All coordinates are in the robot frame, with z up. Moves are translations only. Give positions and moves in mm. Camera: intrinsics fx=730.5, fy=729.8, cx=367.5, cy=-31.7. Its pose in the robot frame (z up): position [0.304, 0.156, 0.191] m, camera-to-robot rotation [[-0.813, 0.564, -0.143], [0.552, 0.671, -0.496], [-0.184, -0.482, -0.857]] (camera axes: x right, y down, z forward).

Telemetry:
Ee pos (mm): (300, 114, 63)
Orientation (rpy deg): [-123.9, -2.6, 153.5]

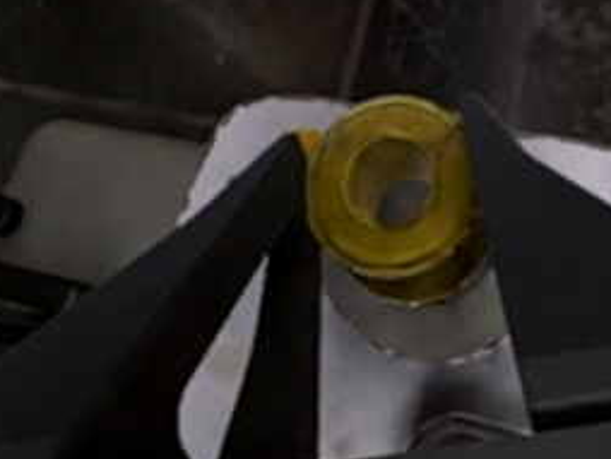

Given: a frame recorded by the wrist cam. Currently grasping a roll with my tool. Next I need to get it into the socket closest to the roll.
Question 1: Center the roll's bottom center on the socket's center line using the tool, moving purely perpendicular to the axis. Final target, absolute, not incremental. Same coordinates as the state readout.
(298, 112, 63)
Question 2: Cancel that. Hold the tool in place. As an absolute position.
(300, 114, 63)
